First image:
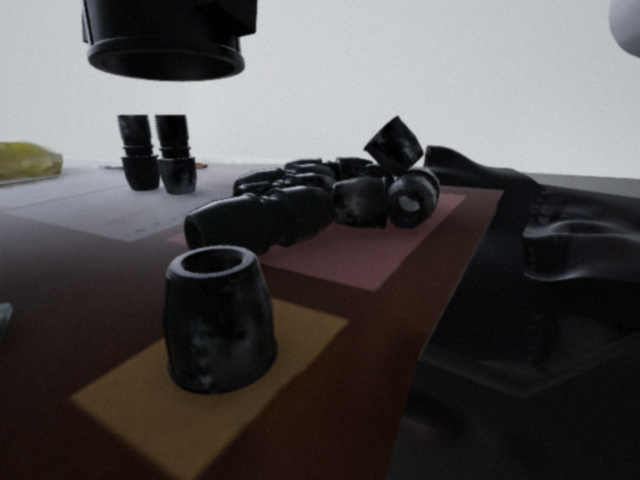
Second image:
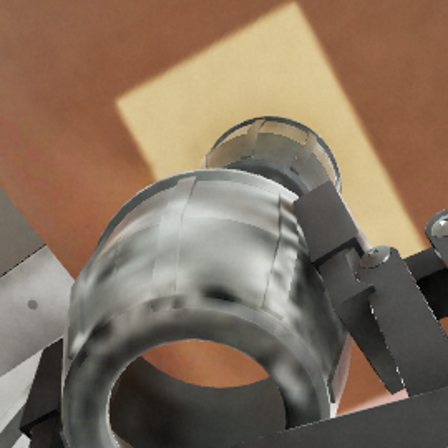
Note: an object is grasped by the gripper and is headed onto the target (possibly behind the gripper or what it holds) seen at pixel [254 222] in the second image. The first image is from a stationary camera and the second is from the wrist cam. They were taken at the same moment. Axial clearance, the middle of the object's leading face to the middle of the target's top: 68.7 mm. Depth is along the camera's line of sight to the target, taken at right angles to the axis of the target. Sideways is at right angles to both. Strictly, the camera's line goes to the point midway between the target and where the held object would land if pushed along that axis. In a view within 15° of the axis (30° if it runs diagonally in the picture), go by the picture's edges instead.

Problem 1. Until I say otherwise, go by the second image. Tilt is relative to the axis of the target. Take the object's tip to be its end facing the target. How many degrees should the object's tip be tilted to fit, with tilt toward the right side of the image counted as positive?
6°
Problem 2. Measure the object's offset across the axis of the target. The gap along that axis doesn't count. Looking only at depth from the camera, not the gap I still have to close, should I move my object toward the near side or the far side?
Toward the far side.
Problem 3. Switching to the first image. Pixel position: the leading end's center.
(172, 68)
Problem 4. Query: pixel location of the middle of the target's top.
(213, 260)
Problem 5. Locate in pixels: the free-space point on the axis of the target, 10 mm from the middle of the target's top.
(210, 236)
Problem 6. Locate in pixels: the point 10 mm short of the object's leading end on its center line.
(168, 34)
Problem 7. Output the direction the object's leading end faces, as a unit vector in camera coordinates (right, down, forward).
[0.04, 0.97, 0.25]
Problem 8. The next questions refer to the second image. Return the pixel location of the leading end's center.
(218, 292)
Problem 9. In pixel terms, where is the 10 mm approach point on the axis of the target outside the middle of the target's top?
(249, 232)
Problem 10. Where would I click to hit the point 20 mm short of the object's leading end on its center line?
(210, 338)
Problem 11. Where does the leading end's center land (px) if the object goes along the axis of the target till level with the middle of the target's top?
(260, 204)
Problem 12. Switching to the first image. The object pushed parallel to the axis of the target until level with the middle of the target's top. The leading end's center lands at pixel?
(199, 261)
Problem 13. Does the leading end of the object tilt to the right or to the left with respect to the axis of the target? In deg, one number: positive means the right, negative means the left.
0
